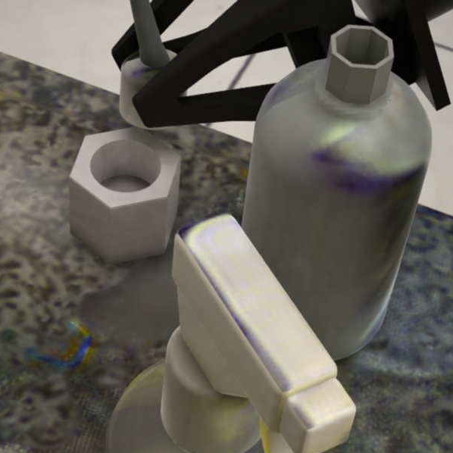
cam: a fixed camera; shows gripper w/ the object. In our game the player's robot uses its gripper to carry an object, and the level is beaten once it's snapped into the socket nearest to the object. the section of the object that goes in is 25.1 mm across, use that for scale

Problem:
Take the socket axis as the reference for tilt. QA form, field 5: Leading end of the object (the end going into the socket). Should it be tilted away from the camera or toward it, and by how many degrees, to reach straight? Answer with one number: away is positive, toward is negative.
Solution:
9°

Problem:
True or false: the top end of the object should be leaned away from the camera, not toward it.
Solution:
False

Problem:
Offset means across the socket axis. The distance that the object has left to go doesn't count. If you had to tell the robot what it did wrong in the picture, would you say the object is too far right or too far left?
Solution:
I'd say it's too far right.

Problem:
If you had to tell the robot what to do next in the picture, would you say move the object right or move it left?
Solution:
I'd say move it left.

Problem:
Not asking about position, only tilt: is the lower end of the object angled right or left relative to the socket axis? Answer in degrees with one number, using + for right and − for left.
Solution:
-1

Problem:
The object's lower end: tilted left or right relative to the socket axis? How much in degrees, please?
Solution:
Left, 1 degree

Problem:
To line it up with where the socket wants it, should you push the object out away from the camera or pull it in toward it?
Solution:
Pull in

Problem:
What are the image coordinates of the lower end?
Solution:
[152, 109]

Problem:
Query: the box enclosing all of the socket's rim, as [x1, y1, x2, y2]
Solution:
[90, 139, 161, 192]

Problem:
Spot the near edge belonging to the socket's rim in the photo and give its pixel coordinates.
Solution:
[124, 192]

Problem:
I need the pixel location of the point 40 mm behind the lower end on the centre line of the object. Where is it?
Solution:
[159, 19]

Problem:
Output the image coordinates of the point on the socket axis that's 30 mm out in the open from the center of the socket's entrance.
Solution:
[127, 108]

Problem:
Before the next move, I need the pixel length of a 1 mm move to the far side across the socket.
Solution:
2.0

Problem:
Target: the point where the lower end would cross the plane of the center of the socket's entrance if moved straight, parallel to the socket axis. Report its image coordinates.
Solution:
[151, 126]
